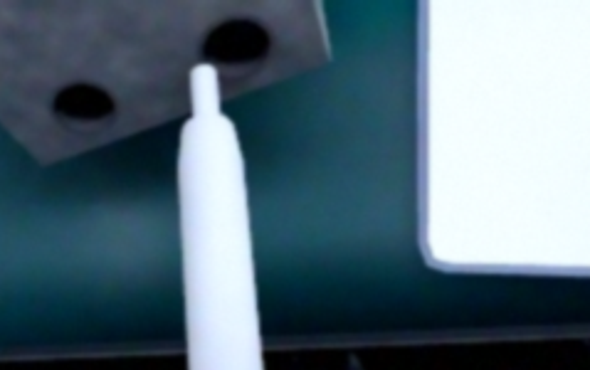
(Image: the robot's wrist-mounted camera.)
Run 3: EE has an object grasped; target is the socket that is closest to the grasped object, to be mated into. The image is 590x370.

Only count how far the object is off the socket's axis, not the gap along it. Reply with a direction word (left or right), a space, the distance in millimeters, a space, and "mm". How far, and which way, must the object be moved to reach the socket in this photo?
right 7 mm

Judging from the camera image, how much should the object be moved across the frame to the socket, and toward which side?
7 mm toward the right

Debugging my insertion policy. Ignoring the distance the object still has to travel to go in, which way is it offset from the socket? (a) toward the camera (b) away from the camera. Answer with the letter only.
a

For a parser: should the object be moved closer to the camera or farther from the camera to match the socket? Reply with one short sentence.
It should be moved farther from the camera.

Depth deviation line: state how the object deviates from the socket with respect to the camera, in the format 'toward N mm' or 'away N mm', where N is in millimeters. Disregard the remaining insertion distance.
toward 3 mm
